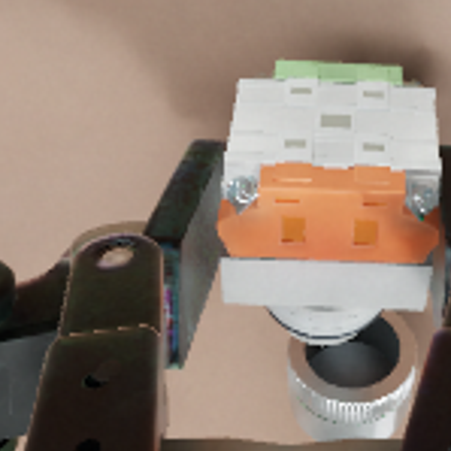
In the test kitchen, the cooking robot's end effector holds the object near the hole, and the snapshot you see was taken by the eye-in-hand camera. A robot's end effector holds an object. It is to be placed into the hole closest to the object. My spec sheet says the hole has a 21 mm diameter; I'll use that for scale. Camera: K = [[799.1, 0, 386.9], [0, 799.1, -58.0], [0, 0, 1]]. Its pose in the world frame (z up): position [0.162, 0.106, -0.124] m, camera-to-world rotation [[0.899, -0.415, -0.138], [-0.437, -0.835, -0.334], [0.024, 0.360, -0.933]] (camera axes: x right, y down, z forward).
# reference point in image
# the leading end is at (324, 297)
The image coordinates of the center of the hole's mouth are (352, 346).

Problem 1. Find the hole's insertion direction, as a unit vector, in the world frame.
[-0.49, -0.87, 0.00]

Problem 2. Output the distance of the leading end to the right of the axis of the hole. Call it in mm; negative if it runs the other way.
-6.6

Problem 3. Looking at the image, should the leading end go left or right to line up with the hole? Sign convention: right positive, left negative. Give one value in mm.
6.6

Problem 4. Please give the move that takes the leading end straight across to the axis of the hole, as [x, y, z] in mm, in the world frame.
[5.8, -3.2, -2.1]

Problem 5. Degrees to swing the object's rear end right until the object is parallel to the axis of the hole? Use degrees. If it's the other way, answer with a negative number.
-1

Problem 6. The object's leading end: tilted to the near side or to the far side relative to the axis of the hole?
Far side

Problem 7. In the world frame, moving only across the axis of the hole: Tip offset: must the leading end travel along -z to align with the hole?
Yes

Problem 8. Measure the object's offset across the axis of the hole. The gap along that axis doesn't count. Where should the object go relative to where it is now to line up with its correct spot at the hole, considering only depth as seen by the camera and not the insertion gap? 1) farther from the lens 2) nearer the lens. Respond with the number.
1

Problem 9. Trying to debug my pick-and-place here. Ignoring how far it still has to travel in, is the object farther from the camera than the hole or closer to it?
Closer
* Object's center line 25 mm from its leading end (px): (329, 226)
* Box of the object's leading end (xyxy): [274, 252, 374, 347]
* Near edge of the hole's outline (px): (351, 389)
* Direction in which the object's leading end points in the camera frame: [-0.08, 0.81, 0.59]
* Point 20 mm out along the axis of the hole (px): (356, 275)
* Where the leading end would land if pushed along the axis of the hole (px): (322, 353)
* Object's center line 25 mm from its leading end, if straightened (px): (328, 200)
